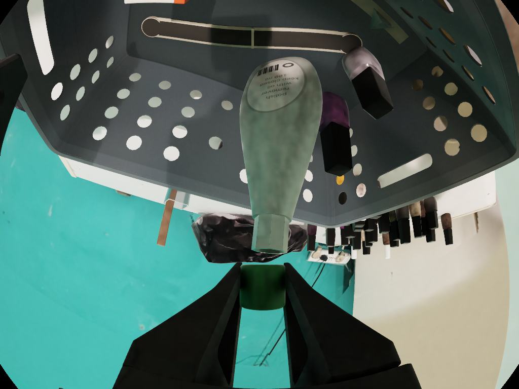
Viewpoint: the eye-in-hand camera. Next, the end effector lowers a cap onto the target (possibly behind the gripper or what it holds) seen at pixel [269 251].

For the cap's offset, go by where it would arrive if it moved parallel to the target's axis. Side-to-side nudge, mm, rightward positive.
2.6 mm
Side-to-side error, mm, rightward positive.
-2.6 mm
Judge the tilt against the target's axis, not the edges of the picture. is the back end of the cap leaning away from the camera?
yes
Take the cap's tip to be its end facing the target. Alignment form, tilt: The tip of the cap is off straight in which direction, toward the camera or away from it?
The tip is off straight by 4° toward the camera.
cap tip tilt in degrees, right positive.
-5
